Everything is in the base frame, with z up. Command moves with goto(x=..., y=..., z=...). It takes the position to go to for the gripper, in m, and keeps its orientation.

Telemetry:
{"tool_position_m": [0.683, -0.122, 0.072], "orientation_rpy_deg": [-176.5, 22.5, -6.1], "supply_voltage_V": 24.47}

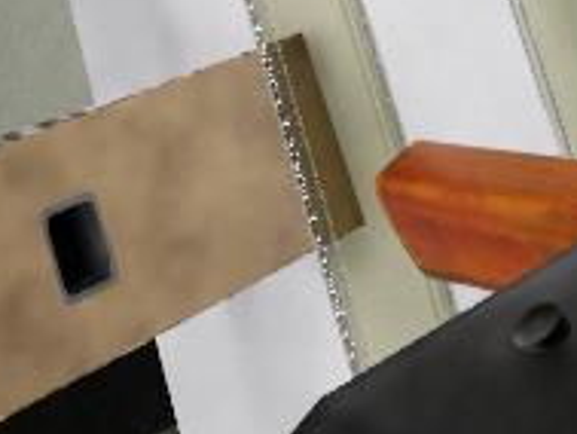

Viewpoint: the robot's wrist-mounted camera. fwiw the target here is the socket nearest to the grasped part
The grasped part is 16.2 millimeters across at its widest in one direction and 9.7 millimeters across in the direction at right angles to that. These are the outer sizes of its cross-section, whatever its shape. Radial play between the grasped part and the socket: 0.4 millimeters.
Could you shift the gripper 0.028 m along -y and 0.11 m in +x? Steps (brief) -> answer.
Now at [0.683, -0.122, 0.072]
Move by [0.110, -0.028, 0.000]
x: 0.683 + 0.110 = 0.793
y: -0.122 - 0.028 = -0.150
z: 0.072 + 0.000 = 0.072
=> goto(x=0.793, y=-0.150, z=0.072)
